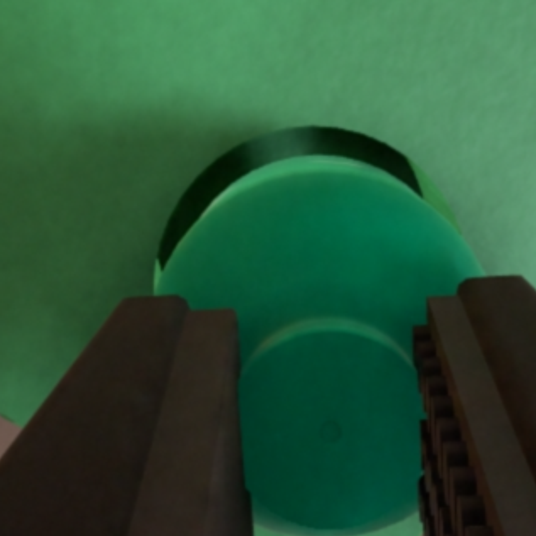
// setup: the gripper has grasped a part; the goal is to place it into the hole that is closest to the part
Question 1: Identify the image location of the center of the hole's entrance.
(312, 288)
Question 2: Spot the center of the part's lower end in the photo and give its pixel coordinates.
(318, 299)
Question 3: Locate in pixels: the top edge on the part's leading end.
(317, 153)
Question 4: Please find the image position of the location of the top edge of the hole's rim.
(312, 125)
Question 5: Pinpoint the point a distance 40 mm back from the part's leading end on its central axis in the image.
(330, 428)
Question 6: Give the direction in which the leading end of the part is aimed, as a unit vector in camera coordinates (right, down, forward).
[-0.03, -0.36, 0.93]
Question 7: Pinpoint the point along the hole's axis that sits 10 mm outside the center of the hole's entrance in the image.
(322, 314)
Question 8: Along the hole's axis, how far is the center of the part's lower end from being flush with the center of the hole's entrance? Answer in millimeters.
Can't tell exactly from nearly end-on: probably 0 to 5 mm. A side view would help.
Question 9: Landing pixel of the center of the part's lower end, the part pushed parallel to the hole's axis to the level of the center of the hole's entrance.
(316, 294)
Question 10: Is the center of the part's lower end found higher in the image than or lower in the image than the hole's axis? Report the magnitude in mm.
0 mm
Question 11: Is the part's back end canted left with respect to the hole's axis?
yes
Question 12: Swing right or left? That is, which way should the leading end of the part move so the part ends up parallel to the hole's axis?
left
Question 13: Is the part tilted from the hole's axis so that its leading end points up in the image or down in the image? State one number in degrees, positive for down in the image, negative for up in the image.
1
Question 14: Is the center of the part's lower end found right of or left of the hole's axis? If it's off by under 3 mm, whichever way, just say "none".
none
